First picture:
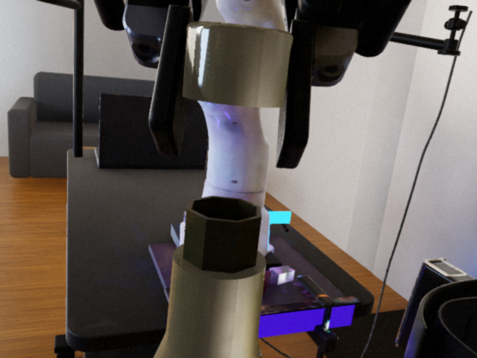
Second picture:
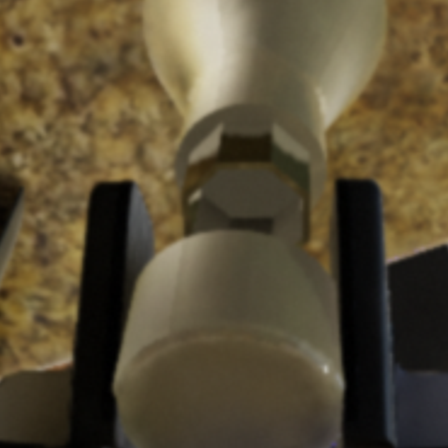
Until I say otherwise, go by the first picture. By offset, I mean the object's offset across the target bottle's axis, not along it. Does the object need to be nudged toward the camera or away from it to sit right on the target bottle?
Away from it
